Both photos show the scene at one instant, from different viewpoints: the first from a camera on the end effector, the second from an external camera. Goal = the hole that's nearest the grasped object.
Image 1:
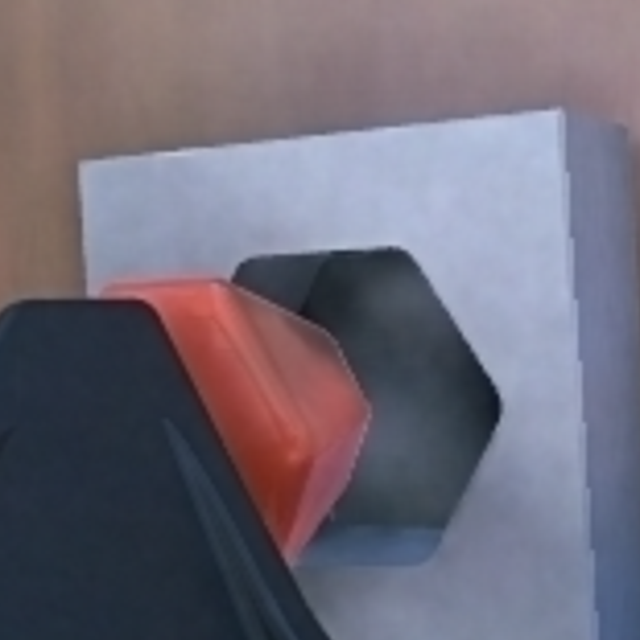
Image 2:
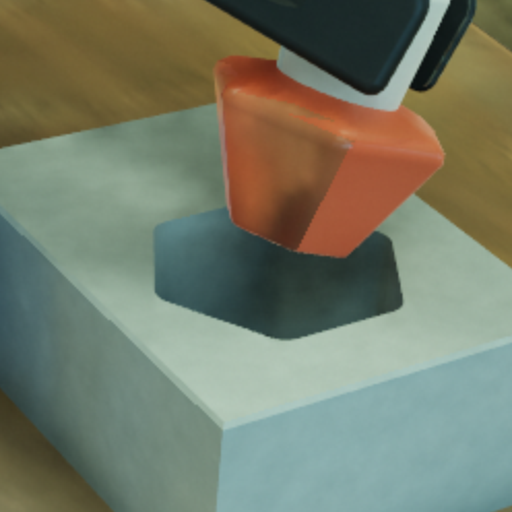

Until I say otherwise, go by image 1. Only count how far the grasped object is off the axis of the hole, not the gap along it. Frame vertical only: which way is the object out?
Toward the top
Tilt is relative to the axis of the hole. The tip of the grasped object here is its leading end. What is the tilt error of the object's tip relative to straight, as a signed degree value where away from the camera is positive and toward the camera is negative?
-21°
